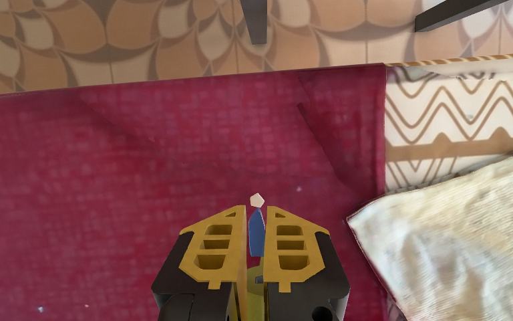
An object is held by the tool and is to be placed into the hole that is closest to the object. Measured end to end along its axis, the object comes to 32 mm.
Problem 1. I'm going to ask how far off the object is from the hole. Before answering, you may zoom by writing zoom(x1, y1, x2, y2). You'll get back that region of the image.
zoom(200, 181, 340, 321)
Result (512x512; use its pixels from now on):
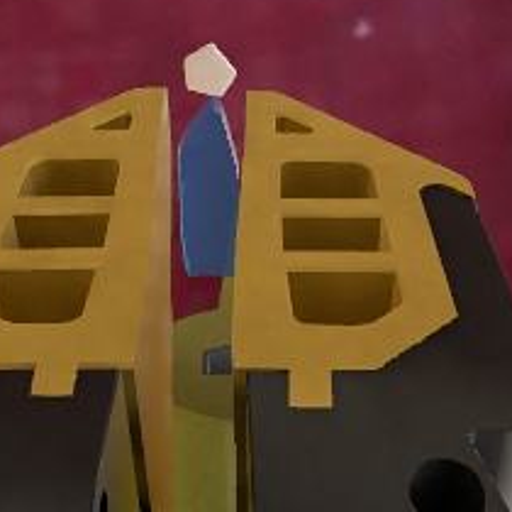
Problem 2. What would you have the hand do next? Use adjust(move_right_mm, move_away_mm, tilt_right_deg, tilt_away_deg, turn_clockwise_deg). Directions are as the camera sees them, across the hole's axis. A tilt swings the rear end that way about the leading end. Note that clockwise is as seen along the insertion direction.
adjust(5.2, 5.7, 0, 23, 0)
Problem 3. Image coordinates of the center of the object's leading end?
x=213, y=270
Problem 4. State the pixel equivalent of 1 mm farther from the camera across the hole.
3.4
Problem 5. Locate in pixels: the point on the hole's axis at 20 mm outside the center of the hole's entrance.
x=247, y=234
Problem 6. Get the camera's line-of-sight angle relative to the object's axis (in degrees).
42°
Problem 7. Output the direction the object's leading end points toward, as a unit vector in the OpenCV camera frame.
[0.03, 0.83, 0.55]
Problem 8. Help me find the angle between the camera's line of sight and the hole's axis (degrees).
61°
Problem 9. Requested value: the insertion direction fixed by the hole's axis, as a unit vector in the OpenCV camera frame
[0.02, 0.98, 0.18]
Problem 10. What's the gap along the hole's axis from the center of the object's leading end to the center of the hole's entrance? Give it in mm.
17.2 mm
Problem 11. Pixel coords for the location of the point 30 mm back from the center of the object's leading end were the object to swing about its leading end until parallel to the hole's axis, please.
x=208, y=70
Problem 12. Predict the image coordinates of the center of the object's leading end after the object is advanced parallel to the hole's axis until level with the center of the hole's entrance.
x=215, y=379
